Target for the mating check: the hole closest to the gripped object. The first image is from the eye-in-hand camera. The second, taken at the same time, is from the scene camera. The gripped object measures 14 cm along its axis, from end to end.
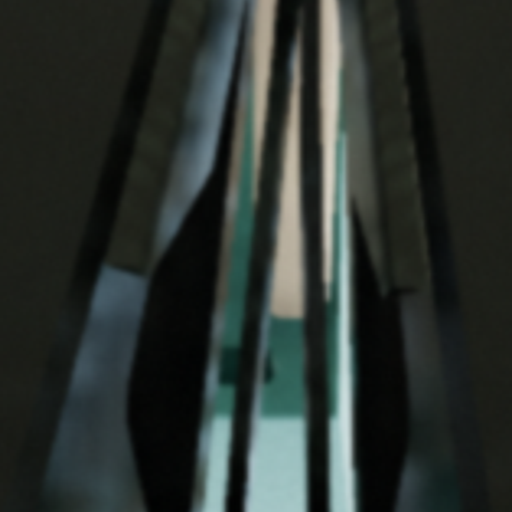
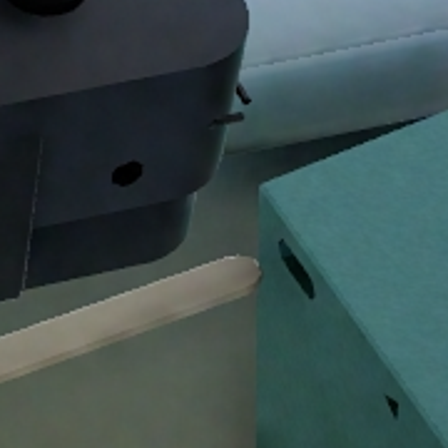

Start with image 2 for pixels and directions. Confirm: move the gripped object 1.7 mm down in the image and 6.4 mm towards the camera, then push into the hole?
Not yet. Tilt the gripped object's rear end 2.3° down in the image and 3.7° towards the camera, pivoting on its leading end. Then make that move, and guide it straight in.
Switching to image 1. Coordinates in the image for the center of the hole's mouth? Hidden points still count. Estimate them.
(226, 365)
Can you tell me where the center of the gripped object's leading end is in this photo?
(291, 314)
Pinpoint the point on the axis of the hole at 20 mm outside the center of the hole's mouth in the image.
(203, 230)
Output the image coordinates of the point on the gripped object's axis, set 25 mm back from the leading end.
(295, 126)
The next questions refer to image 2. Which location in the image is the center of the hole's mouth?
(296, 269)
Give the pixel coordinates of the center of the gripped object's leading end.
(260, 267)
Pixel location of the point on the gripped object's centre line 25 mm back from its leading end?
(55, 340)
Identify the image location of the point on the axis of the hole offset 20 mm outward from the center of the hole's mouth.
(134, 335)
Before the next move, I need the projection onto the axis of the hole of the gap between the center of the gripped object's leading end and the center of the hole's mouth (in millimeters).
1.7 mm
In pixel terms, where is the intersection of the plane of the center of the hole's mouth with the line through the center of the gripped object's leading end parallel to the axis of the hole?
(273, 262)
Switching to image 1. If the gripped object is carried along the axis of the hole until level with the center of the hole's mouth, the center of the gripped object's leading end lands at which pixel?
(292, 324)
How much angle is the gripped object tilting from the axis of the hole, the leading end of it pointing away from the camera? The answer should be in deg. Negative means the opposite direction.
-1.0
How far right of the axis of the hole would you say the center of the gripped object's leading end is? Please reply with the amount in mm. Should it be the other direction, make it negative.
+5.8
